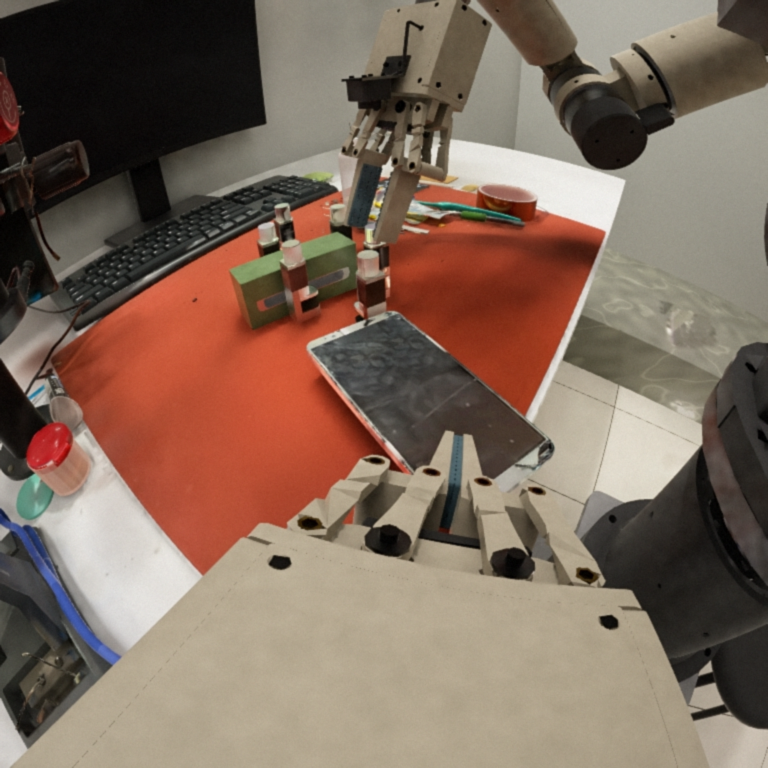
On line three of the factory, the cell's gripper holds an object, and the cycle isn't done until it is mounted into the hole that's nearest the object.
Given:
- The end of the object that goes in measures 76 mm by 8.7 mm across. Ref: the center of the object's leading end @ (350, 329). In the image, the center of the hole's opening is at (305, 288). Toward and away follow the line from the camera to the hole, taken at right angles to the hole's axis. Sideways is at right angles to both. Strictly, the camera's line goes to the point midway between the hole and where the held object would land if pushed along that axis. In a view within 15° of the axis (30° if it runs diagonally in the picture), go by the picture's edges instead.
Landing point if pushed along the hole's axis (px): (303, 286)
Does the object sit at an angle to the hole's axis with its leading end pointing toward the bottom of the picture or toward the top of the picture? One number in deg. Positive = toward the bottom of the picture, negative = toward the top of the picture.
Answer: -1.3
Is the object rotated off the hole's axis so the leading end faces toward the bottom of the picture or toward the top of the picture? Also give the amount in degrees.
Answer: 1.3° up
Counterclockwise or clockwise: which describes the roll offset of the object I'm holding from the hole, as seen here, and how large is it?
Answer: Clockwise, 1.5°.
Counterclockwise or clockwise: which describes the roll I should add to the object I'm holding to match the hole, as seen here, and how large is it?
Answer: Counterclockwise, 1.5°.
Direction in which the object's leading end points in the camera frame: [-0.56, -0.58, 0.59]
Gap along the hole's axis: 77.9 mm
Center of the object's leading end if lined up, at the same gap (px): (352, 331)
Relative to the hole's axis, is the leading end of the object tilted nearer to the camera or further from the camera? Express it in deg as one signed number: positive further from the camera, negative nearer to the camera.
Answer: +0.7
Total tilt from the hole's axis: 1.5°
